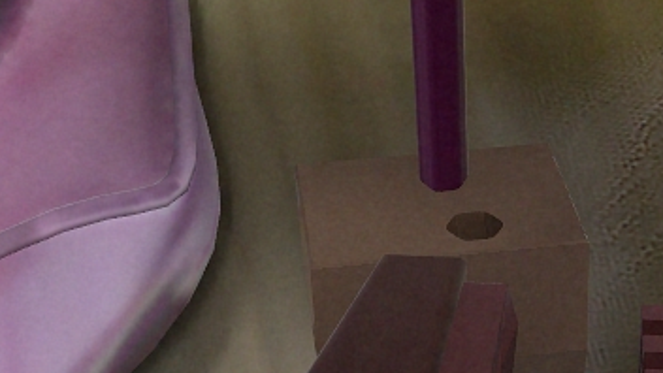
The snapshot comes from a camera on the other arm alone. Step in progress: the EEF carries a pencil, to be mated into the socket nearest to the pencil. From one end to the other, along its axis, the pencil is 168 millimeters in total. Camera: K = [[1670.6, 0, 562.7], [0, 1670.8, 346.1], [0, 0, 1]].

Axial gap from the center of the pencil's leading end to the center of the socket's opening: 13.7 mm
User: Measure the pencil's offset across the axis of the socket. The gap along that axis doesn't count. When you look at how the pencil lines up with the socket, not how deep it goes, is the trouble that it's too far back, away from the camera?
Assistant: No
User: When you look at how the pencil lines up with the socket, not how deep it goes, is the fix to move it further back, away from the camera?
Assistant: Yes
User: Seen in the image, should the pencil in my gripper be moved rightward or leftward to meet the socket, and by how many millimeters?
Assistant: Rightward, 5.1 mm
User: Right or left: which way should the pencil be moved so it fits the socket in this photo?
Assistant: right
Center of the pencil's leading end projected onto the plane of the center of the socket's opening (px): (446, 247)
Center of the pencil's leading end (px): (443, 178)
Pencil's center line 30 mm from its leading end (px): (438, 27)
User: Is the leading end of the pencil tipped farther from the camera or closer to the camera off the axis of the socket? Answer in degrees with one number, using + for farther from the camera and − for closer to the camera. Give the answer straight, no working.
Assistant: 9
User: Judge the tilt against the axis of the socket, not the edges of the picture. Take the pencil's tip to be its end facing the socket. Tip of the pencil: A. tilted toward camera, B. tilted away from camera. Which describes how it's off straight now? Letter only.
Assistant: B
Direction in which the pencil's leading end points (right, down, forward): [-0.02, 0.72, 0.69]
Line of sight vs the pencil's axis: 52°
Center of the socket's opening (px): (474, 225)
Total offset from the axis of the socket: 8.7 mm
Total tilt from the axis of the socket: 9°
